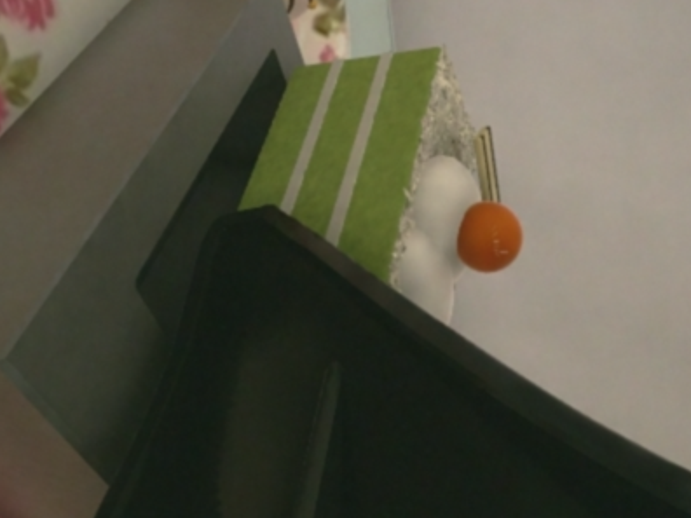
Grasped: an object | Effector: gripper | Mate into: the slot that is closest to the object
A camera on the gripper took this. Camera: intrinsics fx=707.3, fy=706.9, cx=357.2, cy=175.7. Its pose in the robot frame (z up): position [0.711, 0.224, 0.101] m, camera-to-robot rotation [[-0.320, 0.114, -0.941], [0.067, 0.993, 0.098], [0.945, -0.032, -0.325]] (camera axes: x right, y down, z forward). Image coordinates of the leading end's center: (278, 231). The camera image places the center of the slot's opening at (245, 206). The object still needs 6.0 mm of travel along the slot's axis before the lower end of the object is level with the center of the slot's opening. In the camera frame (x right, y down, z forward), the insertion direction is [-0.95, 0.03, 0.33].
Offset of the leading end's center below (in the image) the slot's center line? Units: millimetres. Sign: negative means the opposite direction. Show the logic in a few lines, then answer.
Leading end at (278, 231), slot at (245, 206)
Gap along the axis ≈ 6.0 mm
Pushed straight in, it lands at (250, 231)
Its miss has a component of 25.1 px down in the image
Scale that way ≈ 5.19 px/mm
Offset = 25.1 / 5.19 = 4.8 mm
So: 4.8
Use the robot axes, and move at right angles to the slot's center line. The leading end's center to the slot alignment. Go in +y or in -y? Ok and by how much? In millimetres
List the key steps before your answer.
Move down in the image ≈ -4.8 mm, along [0.17, 0.99, 0.00]
Move away from the camera ≈ -2.1 mm, along [-0.99, 0.17, 0.00]
y: -4.8 × 0.99 + -2.1 × 0.17 = -5.1 mm
So: 5.1 mm -y
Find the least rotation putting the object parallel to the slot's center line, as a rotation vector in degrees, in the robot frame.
[-1, -5, 0]
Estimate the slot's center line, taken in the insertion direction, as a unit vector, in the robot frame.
[0.00, 0.00, -1.00]
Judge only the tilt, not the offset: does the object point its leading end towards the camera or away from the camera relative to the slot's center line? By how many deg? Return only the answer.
5° away
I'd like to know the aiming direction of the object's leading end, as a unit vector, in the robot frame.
[-0.09, 0.02, -1.00]
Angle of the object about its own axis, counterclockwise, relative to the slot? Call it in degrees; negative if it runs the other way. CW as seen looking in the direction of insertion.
10
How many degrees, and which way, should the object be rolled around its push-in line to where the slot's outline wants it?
10° clockwise.
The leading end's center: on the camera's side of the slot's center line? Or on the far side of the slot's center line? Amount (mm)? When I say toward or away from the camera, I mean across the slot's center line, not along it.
2.1 mm to the far side
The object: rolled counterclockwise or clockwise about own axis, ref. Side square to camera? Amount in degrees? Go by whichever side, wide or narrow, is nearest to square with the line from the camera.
35° clockwise
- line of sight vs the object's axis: 59°
